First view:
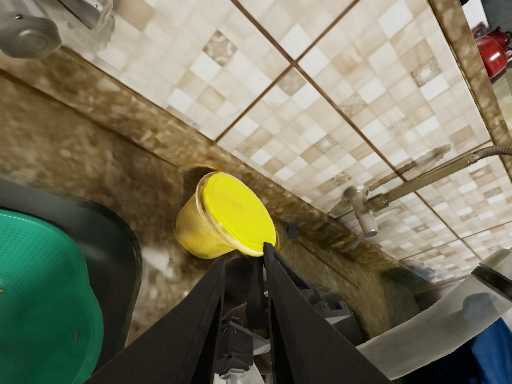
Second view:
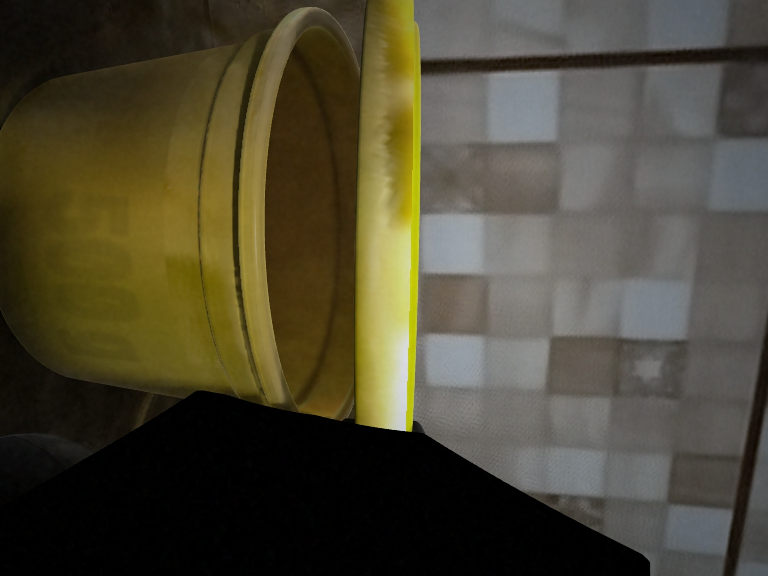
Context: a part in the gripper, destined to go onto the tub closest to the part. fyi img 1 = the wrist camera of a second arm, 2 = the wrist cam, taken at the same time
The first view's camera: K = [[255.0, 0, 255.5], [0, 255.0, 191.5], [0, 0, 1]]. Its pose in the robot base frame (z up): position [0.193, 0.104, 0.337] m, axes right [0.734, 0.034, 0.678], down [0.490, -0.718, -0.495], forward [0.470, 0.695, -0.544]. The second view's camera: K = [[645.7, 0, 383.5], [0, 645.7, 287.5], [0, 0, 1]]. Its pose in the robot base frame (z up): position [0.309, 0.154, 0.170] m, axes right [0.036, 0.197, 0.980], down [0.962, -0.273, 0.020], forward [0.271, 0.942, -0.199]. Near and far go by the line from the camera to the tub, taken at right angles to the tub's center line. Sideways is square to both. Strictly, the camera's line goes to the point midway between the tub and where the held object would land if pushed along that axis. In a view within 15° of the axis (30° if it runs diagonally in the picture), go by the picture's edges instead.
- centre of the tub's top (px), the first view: [234, 207]
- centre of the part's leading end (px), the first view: [239, 214]
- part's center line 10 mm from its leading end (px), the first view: [244, 209]
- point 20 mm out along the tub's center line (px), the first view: [243, 200]
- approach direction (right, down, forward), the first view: [-0.68, 0.49, 0.54]
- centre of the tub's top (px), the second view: [338, 231]
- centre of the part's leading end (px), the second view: [369, 247]
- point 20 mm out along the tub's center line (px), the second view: [410, 231]
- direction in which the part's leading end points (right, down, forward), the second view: [-1.00, -0.02, 0.02]
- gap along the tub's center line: 13.0 mm
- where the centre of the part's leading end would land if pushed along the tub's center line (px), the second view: [318, 247]
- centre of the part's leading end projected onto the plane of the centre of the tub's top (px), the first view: [232, 218]

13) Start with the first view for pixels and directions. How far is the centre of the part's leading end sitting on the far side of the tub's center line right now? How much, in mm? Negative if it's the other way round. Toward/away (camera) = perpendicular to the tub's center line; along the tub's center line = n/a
-15.2

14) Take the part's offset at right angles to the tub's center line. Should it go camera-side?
No.

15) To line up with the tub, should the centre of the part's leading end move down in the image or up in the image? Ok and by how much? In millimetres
up, 11.2 mm

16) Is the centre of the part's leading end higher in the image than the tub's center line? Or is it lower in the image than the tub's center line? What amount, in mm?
lower, 11.2 mm

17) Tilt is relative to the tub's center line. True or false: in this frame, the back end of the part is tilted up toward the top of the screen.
True

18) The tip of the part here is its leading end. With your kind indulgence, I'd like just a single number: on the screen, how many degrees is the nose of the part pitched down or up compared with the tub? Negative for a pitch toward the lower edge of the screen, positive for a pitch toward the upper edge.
-3°

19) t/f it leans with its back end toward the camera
false

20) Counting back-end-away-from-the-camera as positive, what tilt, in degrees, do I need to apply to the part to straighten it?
-10 degrees

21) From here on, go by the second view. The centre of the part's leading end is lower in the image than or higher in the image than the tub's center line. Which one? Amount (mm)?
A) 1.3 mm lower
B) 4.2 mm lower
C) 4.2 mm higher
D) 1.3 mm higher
B
